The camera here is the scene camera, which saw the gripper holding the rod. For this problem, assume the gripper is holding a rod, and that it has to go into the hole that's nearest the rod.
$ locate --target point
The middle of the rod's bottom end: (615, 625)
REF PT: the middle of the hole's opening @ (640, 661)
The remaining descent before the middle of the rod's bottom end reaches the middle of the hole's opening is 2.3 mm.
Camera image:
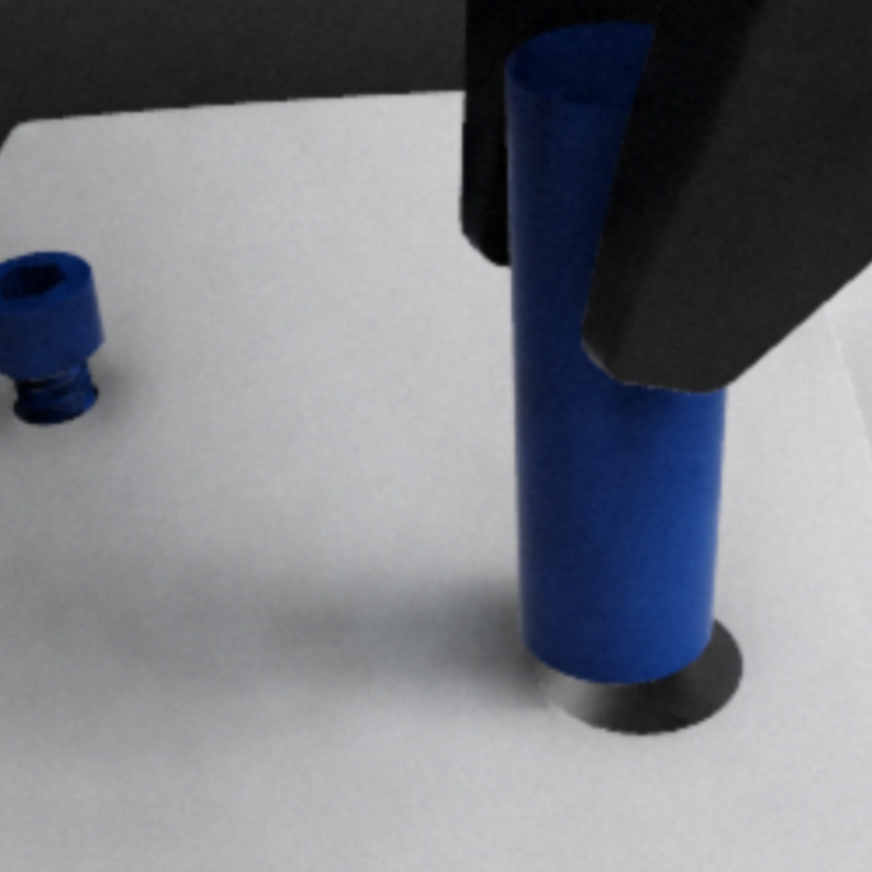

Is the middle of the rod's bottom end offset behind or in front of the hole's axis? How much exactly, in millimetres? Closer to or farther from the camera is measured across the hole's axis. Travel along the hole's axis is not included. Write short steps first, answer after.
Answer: Bottom at (615, 625), hole at (640, 661)
Gap along the axis ≈ 2.3 mm
Pushed straight in, it lands at (615, 646)
Its miss has a component of 15.2 px away from the viewer
Scale that way ≈ 8.07 px/mm
Offset = 15.2 / 8.07 = 1.9 mm
Final answer: behind, 1.9 mm

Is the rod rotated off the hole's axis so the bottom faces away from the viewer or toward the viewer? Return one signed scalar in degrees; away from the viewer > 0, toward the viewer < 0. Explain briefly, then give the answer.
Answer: If it were straight, the rod would be seen about 49° from end-on
It's seen about 51° from end-on
Its back end leans 51 - 49 = 2° away from the viewer, so its bottom points toward the viewer
Final answer: -2
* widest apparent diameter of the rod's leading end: 193 px
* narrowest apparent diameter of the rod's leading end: 121 px
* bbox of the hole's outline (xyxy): [539, 595, 741, 733]
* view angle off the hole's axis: 48 degrees
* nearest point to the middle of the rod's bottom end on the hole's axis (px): (640, 640)
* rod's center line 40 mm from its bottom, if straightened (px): (614, 189)
